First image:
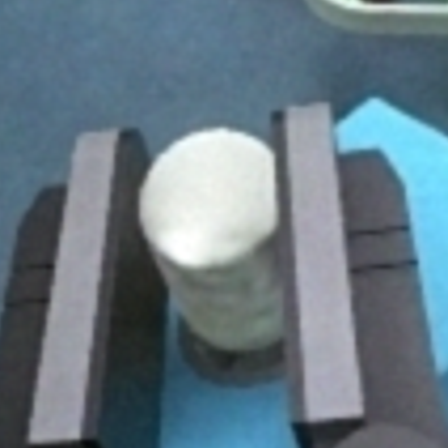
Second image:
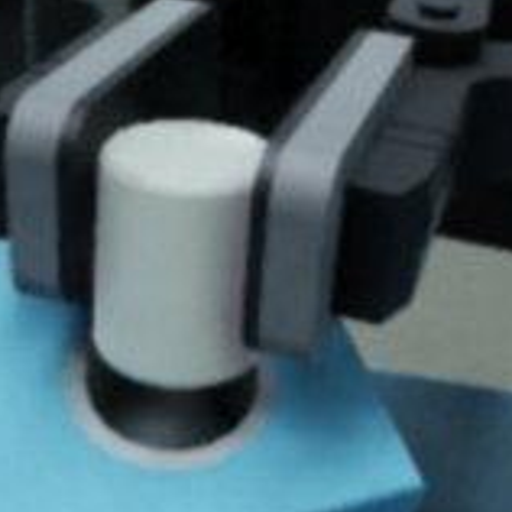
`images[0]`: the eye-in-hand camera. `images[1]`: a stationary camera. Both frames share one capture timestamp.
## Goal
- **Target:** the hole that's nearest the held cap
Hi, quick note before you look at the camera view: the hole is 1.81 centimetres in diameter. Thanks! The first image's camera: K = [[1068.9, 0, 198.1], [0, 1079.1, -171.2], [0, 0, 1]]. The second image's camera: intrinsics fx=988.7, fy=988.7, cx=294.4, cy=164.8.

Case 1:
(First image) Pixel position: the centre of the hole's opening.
(258, 310)
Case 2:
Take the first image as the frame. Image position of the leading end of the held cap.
(244, 284)
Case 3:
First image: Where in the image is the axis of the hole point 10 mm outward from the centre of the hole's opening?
(234, 252)
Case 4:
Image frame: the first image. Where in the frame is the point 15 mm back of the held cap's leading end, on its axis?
(221, 222)
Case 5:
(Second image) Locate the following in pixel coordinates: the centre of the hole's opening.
(173, 375)
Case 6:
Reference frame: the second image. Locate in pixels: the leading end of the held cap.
(179, 343)
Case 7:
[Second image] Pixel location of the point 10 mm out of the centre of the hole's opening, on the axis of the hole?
(179, 314)
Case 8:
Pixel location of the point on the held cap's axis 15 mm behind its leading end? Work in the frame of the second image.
(188, 211)
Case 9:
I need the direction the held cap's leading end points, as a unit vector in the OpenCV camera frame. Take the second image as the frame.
[-0.10, 0.92, 0.37]
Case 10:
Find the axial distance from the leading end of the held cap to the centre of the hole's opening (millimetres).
5.1
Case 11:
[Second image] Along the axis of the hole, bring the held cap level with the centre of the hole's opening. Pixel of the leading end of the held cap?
(176, 373)
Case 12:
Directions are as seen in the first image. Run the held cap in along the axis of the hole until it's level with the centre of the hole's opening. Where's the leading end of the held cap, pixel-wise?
(257, 313)
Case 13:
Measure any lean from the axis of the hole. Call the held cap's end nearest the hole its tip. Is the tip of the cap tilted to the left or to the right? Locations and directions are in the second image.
The tip is tilted to the right.
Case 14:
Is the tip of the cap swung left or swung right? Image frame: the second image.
It's swung right.
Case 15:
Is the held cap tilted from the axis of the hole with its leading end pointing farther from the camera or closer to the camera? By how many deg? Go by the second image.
19° closer
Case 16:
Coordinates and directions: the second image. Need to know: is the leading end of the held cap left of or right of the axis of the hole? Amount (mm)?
0.3 mm right
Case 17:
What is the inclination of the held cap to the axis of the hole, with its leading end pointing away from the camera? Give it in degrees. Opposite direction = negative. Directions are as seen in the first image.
19
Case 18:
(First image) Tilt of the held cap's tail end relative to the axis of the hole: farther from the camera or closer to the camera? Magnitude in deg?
19° closer
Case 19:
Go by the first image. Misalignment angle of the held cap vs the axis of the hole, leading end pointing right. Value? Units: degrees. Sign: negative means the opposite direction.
-1
